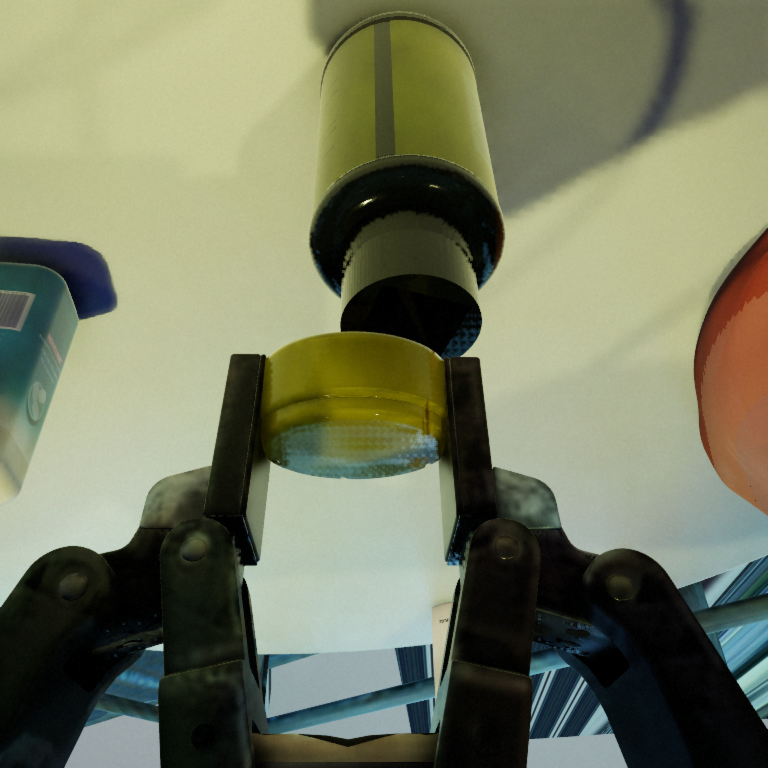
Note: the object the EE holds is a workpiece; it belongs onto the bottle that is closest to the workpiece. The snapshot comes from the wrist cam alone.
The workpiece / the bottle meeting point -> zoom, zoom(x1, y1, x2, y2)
zoom(190, 110, 630, 550)
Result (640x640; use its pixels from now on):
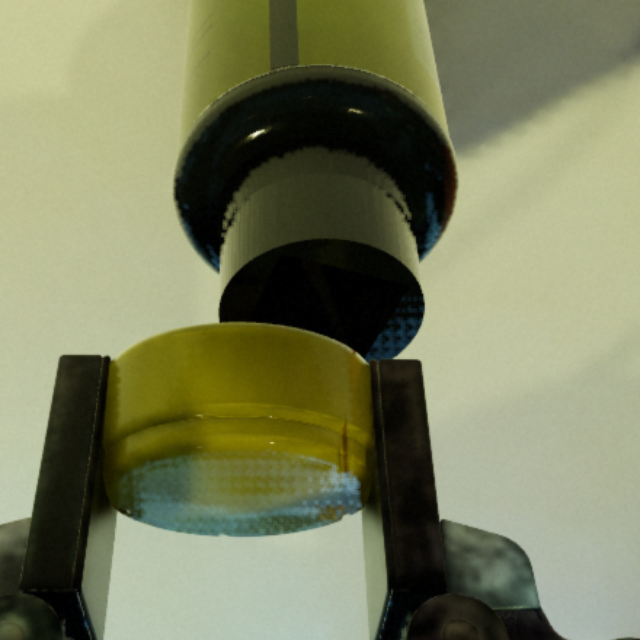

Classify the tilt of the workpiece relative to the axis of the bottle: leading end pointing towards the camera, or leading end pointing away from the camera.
towards

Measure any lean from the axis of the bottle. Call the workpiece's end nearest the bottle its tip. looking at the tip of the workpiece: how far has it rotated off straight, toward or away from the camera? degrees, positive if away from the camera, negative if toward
-13.5°

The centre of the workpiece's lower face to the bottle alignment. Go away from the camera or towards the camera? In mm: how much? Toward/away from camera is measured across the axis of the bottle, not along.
away, 1 mm

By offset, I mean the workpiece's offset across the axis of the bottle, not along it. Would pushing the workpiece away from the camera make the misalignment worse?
No

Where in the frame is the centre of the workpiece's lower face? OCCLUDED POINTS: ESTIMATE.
(239, 388)

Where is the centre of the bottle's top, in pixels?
(321, 314)

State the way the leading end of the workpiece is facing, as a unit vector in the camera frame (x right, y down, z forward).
[-0.01, -0.91, 0.42]

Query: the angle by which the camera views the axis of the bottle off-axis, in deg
46.9 deg

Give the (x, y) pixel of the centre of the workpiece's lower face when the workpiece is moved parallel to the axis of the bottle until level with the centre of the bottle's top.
(240, 312)
